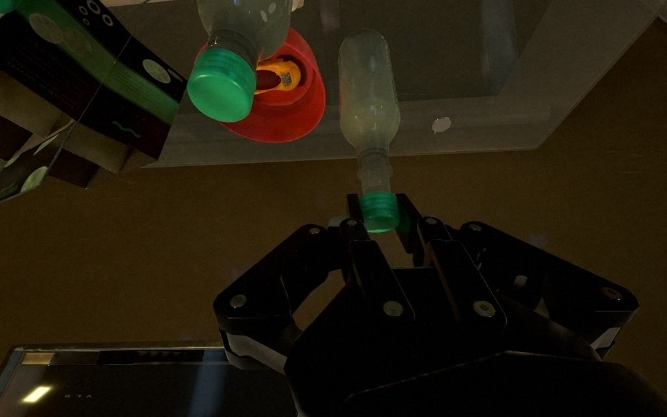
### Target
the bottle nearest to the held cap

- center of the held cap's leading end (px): (376, 200)
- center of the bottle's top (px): (376, 192)
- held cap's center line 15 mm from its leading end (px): (378, 222)
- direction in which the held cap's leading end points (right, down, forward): [-0.03, -0.89, 0.45]
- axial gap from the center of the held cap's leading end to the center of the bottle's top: 13.0 mm
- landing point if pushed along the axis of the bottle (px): (374, 183)
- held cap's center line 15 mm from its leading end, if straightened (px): (378, 222)
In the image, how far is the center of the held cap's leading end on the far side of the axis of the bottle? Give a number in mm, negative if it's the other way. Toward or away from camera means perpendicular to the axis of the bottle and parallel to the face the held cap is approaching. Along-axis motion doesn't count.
-10.6
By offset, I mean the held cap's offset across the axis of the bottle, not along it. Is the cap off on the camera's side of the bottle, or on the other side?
the camera's side
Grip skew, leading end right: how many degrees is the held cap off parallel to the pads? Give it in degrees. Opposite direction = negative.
-1
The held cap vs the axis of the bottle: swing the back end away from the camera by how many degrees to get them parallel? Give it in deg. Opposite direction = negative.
-2
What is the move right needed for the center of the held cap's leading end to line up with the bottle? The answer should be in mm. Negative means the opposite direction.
0.8
